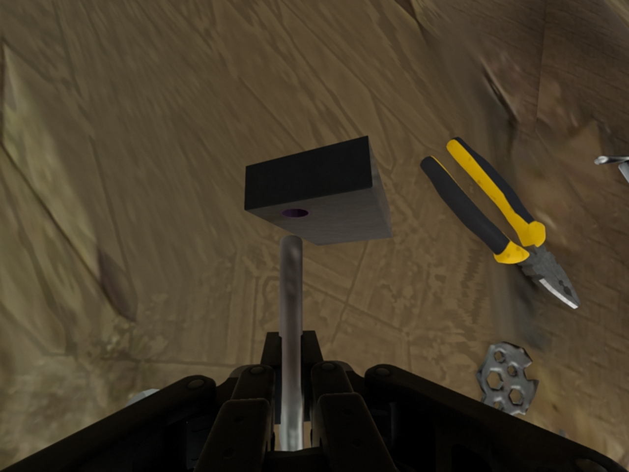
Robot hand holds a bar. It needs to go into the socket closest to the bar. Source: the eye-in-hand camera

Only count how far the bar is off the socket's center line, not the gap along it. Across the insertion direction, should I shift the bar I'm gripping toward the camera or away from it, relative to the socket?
I should shift it toward the camera.
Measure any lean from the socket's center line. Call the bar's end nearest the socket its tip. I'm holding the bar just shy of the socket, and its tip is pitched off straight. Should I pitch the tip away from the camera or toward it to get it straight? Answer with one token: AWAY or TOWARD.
AWAY
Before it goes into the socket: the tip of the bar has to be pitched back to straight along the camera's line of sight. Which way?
Away from the lens
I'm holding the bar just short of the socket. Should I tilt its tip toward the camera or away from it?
Away from the camera.
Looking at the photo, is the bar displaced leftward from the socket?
Yes
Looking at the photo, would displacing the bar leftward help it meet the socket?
No
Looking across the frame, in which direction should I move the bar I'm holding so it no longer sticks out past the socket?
To the right.
